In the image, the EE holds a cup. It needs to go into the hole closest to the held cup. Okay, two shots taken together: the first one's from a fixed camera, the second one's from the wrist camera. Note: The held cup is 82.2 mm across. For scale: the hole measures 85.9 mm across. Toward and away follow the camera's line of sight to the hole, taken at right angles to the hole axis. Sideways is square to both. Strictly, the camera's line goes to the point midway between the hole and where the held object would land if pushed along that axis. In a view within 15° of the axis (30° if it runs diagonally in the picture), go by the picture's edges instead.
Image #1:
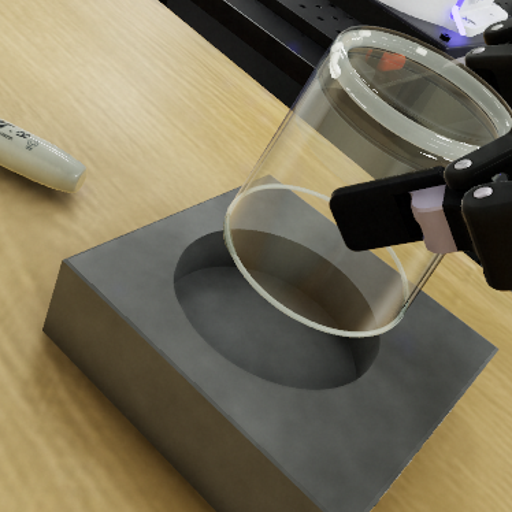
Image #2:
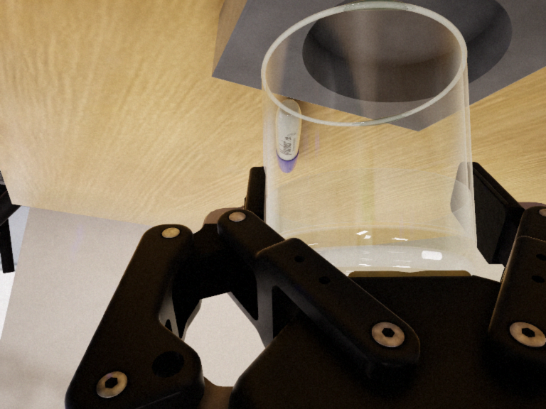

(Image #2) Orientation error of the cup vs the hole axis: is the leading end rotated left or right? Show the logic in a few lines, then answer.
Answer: Leading end at (360, 73)
50 mm back along its center line: (364, 185)
If it were straight, that would be at (356, 188)
The difference has a component of 8.1 px right
At about 2.64 px/mm, that's 8.1 / 2.64 = 3.1 mm
Its rear end leans asin(3.1 / 50) = 4° that way, so its leading end points left
So: left
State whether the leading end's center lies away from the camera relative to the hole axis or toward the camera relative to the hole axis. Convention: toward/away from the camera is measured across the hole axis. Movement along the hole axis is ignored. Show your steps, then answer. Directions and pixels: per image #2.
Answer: Image #2: leading end at (360, 73), hole at (400, 55)
Image #1: leading end at (316, 257), hole at (279, 301)
Let g be the gap along the axis, d the offset away from image #2's camera, and s the offset to the right in image #2
s ≈ -16.8 mm
In image #2 it looks 5.7 mm out along the axis: 0.84 g + 0.55 d + 0.03 s = 5.7
In image #1 it looks 5.3 mm across the axis (right is positive): -0.96 d + 0.27 s = 5.3
Solving: g = 14.1 mm, d = -10.2 mm
So: toward
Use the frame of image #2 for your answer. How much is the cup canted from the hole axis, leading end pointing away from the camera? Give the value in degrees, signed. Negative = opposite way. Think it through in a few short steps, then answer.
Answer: Leading end at (360, 73)
50 mm back along its center line: (364, 185)
If it were straight, that would be at (356, 188)
The difference has a component of 2.1 px toward the camera
At about 0.74 px/mm, that's 2.1 / 0.74 = 2.8 mm
Its rear end leans asin(2.8 / 50) = 3° that way, so its leading end points away from the camera
So: 3
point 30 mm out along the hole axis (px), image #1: (308, 245)
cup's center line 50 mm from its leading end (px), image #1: (376, 165)
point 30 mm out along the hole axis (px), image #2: (400, 118)
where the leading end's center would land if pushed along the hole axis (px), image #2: (361, 44)
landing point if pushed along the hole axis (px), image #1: (303, 282)
